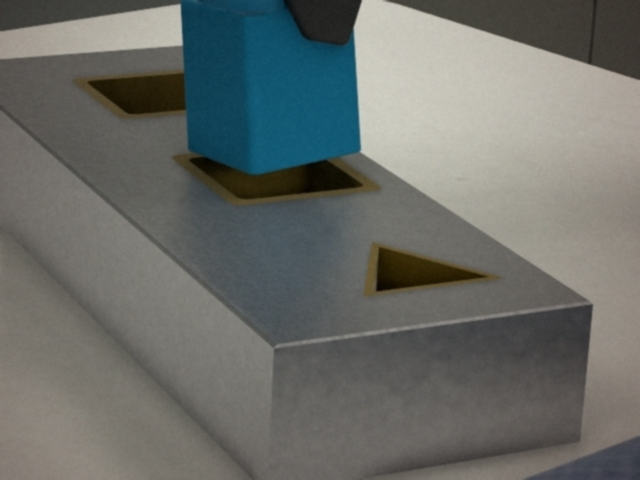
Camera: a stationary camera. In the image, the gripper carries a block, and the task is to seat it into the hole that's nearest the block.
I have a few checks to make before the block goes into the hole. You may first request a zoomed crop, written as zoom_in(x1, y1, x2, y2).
zoom_in(70, 0, 430, 360)
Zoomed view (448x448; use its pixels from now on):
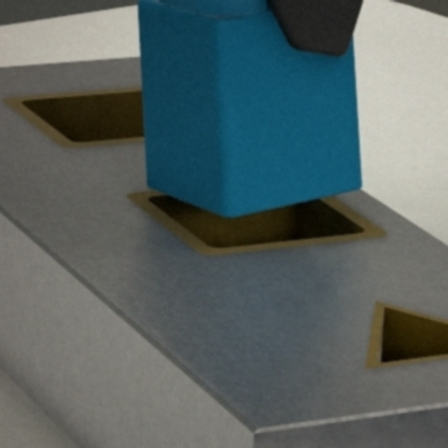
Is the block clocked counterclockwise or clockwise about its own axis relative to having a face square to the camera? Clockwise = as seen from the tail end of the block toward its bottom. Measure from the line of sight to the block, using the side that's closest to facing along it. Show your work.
Across its bottom, its midline runs from (184, 202) to (321, 172)
Square to the camera, that would run from (172, 191) to (334, 182)
So it's rolled about 31° counterclockwise
=> Counterclockwise
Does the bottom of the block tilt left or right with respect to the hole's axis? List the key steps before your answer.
Bottom at (253, 187)
30 mm back along its center line: (245, 40)
If it were straight, that would be at (260, 41)
The difference has a component of 14.5 px left
At about 5.09 px/mm, that's 14.5 / 5.09 = 2.8 mm
Its tail end leans asin(2.8 / 30) = 5° that way, so its bottom points right
=> Right
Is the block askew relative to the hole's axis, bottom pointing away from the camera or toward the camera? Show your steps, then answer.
If it were straight, the block would be seen about 72° from end-on
It's seen about 75° from end-on
Its tail end leans 75 - 72 = 3° away from the camera, so its bottom points toward the camera
=> Toward
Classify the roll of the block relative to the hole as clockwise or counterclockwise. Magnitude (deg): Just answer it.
7° counterclockwise
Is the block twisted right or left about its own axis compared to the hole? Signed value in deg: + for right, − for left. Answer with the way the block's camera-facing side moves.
7
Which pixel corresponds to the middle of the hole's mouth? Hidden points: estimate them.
(255, 214)
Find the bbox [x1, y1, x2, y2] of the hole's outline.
[144, 182, 368, 249]
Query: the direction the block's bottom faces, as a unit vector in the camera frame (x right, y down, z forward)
[0.05, 0.95, 0.30]
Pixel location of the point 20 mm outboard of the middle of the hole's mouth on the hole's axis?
(259, 118)
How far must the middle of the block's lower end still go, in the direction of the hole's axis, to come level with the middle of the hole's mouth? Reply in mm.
5.7 mm
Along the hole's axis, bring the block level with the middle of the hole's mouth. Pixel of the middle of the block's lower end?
(252, 214)
